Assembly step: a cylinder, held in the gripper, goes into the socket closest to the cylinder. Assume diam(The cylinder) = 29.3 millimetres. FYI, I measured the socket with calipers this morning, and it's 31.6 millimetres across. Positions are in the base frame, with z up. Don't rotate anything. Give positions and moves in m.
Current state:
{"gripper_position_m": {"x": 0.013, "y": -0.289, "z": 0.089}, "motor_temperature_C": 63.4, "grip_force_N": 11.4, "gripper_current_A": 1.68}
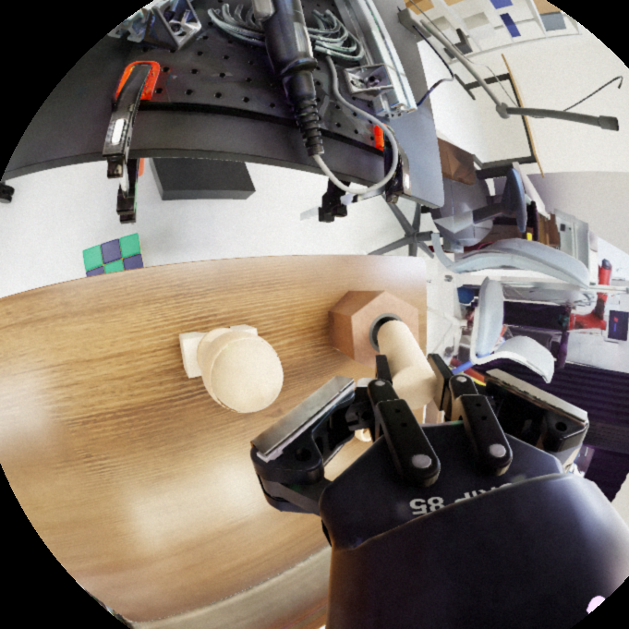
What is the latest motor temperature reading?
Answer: 63.4 C

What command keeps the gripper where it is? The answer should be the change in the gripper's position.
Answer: {"x": 0.000, "y": 0.000, "z": 0.000}
